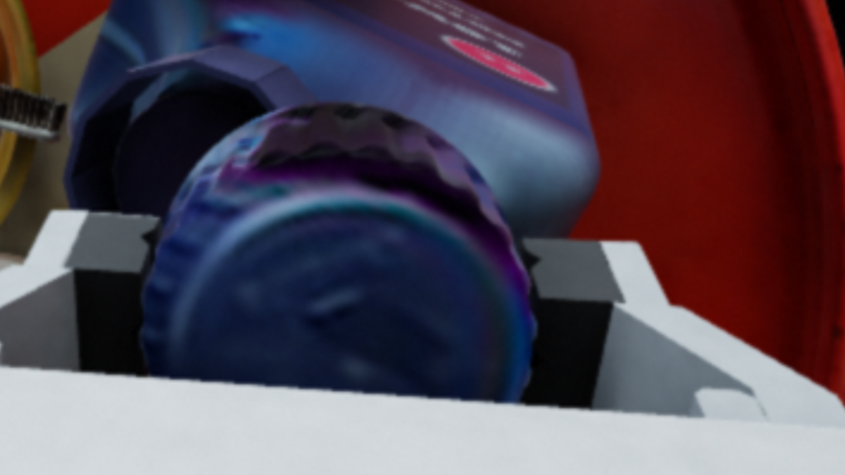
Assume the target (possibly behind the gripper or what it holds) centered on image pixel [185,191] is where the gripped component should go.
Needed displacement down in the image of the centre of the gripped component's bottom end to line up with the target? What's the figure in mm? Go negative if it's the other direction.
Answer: -5.5
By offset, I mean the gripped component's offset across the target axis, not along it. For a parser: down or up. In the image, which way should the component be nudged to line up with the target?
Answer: up
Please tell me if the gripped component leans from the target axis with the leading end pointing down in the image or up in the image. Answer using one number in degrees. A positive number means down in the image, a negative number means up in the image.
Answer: 1
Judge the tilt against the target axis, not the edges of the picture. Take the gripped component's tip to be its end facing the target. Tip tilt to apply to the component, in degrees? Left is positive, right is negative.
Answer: -11°
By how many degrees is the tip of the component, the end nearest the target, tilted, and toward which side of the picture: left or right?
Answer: 11° to the left
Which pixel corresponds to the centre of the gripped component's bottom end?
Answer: (332, 275)
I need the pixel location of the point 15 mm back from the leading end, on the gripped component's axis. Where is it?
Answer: (333, 310)
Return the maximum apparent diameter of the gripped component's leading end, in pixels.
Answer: 353
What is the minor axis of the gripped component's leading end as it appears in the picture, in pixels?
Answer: 334
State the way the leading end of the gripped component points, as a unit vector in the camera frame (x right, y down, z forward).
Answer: [0.12, -0.23, 0.97]
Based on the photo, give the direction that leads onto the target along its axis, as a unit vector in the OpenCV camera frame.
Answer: [0.30, -0.24, 0.92]
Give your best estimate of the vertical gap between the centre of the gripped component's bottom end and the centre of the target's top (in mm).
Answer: 18.9
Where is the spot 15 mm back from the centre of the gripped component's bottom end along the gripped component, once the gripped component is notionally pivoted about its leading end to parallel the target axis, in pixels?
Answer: (310, 311)
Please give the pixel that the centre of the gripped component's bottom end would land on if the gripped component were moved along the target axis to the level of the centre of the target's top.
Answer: (354, 238)
